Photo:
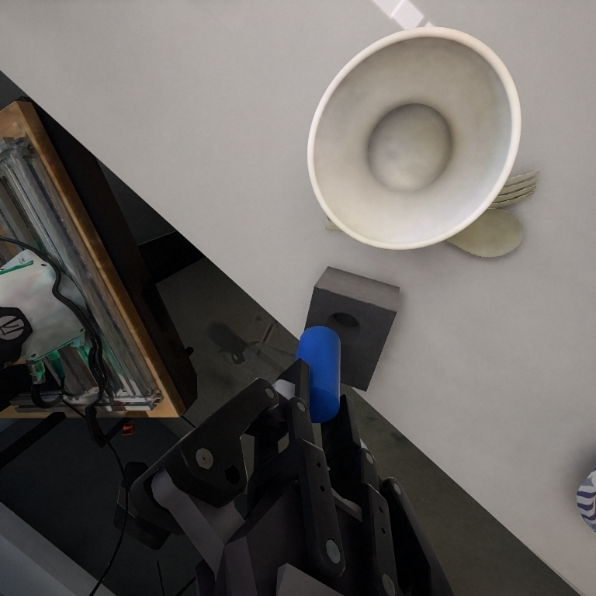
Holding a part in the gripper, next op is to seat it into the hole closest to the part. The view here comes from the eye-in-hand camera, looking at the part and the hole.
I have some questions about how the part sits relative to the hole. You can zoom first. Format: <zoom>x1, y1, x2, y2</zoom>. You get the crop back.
<zoom>230, 260, 420, 450</zoom>
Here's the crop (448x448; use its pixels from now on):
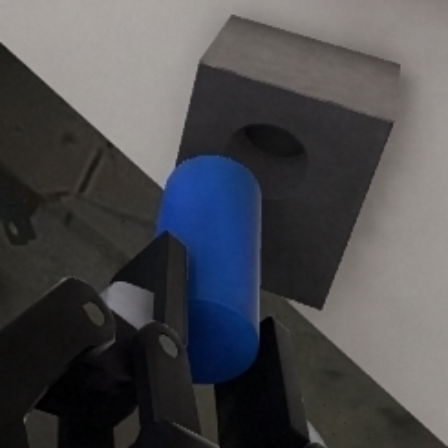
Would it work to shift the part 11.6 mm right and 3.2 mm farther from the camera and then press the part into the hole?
No. Swing the part's rear end 12° left, pivoting on its leading end. Then make that move, and guide it straight in.
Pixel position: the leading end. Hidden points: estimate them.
(212, 194)
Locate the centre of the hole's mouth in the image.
(265, 162)
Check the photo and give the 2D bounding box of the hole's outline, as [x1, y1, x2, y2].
[222, 123, 309, 199]
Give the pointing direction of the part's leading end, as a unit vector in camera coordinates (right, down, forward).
[0.12, -0.49, 0.87]
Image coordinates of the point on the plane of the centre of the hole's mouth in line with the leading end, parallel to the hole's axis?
(237, 141)
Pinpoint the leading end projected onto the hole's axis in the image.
(243, 217)
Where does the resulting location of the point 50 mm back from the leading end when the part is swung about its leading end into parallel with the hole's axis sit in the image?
(162, 299)
